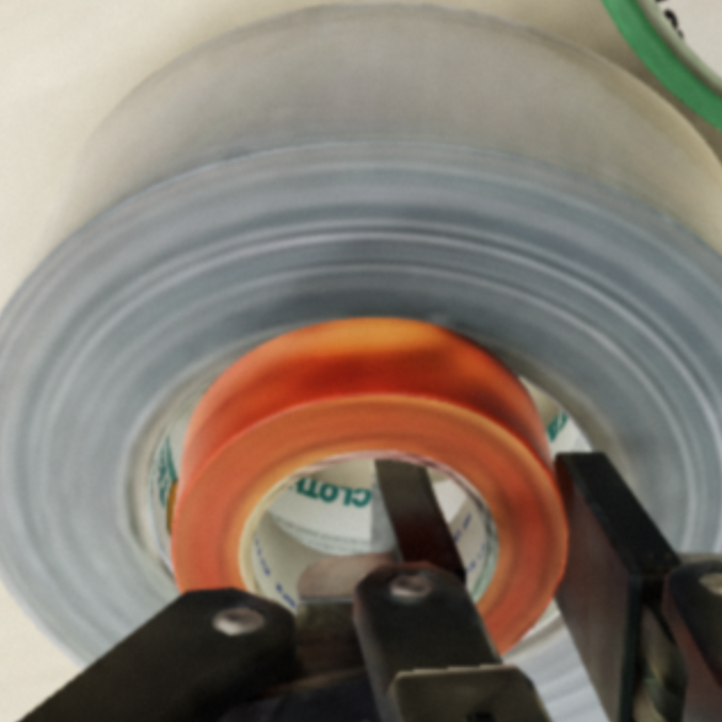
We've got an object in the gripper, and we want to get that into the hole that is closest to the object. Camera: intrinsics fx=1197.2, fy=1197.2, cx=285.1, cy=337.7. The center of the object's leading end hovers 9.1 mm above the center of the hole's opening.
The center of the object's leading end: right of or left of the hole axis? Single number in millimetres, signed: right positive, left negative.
-2.1
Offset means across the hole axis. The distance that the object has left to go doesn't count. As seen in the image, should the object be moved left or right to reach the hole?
Right
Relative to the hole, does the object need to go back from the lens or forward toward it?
Back from the lens, 19.3 mm.
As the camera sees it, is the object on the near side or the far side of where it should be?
the near side
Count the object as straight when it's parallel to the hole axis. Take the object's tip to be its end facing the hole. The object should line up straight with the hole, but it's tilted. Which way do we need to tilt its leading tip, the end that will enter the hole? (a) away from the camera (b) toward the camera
b
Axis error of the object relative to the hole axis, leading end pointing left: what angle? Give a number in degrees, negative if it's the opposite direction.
6
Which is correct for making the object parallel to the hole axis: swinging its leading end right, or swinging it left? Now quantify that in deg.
6° right
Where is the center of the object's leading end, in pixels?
(363, 472)
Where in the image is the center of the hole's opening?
(374, 521)
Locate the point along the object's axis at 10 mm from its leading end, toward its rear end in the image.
(368, 515)
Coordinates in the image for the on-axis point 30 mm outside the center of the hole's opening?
(366, 671)
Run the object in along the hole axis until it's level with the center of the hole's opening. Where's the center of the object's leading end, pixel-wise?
(366, 431)
